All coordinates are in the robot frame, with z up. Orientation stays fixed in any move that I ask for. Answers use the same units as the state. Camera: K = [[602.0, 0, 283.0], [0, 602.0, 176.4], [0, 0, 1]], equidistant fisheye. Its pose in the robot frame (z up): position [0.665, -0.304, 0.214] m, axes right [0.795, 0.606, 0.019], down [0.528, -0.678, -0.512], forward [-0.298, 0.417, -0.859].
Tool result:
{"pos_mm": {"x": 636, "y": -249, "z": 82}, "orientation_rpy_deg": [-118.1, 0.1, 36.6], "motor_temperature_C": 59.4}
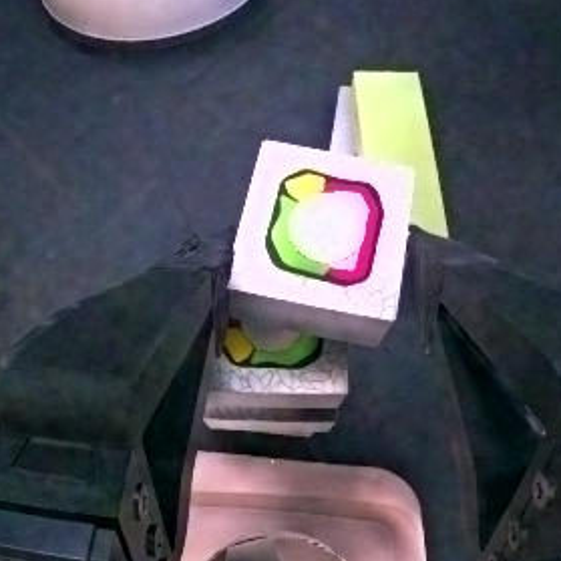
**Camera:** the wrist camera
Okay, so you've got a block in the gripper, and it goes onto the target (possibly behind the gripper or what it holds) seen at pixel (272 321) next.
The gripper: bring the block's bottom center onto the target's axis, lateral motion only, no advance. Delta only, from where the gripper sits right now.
{"x": 0, "y": -18, "z": 0}
